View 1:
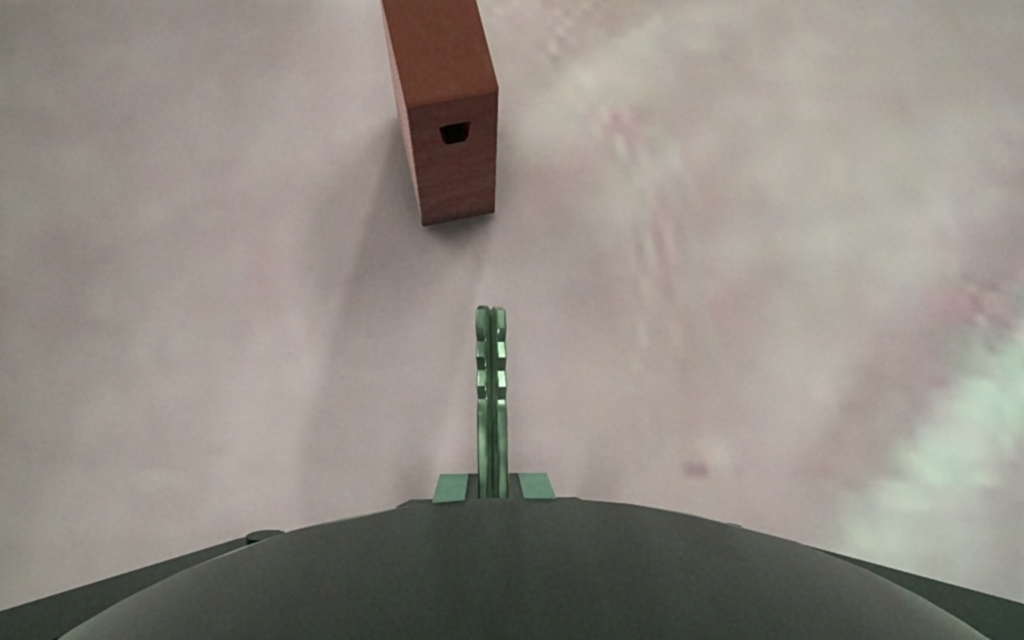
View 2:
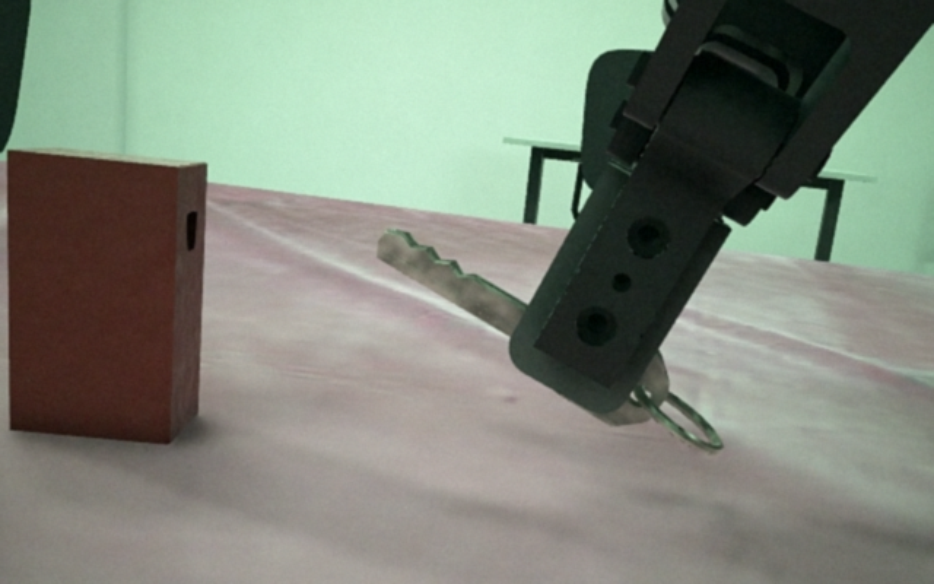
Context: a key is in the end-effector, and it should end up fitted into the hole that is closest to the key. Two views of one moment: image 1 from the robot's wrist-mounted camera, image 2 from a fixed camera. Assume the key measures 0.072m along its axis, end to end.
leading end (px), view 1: (490, 305)

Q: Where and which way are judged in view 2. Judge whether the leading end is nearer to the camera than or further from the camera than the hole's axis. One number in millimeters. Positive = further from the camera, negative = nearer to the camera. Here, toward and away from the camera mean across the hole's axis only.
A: -1.5

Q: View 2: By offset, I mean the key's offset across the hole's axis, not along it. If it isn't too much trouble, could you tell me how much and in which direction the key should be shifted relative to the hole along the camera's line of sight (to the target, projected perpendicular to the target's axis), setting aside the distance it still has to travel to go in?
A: 1.5 mm away from the camera
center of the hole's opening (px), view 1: (455, 133)
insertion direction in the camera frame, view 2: [-1.00, -0.10, -0.02]

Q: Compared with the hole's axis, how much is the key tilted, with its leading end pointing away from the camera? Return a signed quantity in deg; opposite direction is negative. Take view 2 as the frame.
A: 7.8
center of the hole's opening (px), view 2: (191, 231)
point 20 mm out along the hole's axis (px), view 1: (478, 230)
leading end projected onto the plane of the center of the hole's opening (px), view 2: (189, 221)
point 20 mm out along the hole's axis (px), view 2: (300, 241)
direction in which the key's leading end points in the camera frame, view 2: [-0.86, -0.51, 0.09]

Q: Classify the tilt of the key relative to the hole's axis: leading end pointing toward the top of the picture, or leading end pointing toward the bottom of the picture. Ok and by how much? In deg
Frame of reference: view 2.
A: up, 24.5°
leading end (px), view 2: (381, 239)
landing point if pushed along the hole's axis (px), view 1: (448, 129)

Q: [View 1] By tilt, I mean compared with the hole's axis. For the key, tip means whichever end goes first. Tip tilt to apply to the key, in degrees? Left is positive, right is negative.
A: +12.6°

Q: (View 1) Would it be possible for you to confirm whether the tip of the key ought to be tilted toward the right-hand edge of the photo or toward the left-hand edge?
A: It ought to be tilted toward the left-hand edge.

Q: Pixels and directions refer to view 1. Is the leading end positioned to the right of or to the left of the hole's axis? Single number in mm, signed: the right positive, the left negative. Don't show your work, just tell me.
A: -1.0

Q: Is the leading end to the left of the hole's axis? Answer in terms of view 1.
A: yes
